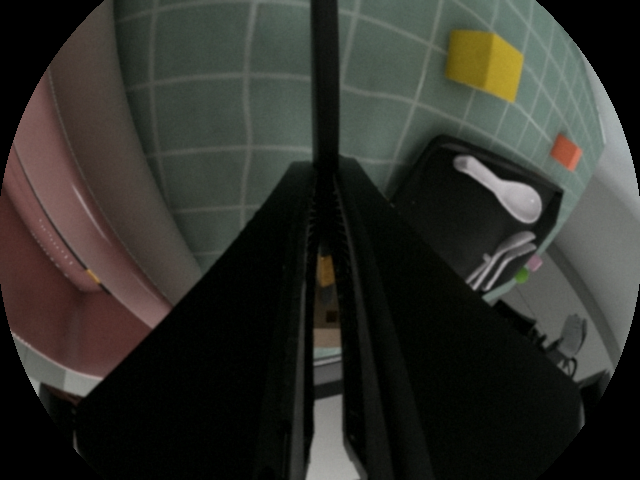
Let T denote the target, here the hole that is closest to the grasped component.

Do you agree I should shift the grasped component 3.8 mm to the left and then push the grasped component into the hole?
No. That move goes the wrong way. Twist the grasped component 22° clockwise, as seen from its back end. Shift the grasped component 3.8 mm to the right. Then push it straight in.

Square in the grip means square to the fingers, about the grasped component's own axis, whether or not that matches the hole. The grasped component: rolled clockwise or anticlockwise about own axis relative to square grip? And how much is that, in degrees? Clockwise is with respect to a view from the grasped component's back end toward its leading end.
21° anticlockwise

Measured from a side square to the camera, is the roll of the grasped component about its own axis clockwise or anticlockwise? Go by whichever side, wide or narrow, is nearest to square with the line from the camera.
Anticlockwise

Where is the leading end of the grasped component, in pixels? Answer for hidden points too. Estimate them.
(324,299)

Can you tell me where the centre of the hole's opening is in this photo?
(331,316)

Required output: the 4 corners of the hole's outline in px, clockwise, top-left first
(325,310), (337,310), (338,322), (325,323)

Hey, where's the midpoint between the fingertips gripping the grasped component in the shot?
(324,186)

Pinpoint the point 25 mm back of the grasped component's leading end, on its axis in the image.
(325,268)

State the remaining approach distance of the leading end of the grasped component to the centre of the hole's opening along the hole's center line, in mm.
18.5 mm

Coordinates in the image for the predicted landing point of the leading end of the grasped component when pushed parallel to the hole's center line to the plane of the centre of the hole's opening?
(324,316)

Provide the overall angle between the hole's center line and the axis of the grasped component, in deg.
2
